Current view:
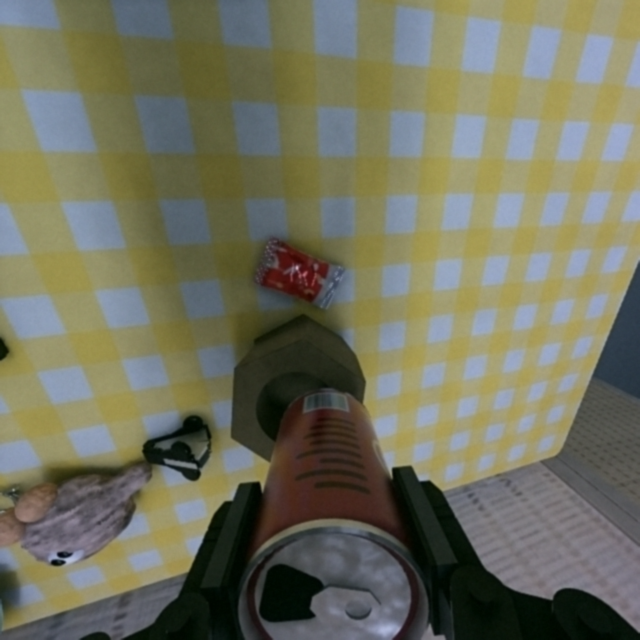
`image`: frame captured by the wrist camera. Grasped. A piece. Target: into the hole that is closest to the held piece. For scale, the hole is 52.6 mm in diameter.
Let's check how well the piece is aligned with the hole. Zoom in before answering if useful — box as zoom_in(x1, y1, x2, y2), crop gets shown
zoom_in(110, 280, 470, 640)
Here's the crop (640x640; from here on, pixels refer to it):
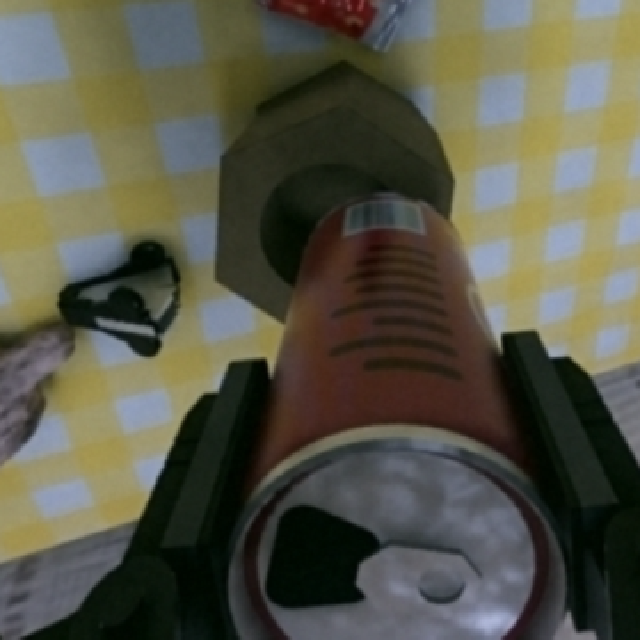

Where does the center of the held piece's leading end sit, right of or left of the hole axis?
Right

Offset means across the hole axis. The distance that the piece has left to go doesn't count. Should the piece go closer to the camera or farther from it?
Farther

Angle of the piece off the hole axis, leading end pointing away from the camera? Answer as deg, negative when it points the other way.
1

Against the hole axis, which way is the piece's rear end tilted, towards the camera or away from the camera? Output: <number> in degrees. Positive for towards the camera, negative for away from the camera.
1
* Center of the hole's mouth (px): (332, 232)
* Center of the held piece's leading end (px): (384, 266)
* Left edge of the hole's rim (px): (259, 226)
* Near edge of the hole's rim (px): (337, 163)
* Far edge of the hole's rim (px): (326, 298)
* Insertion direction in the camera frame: [0.01, -0.18, 0.98]
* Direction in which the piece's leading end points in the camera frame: [0.00, -0.17, 0.99]
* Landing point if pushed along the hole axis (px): (384, 226)
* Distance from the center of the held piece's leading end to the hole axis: 19 mm
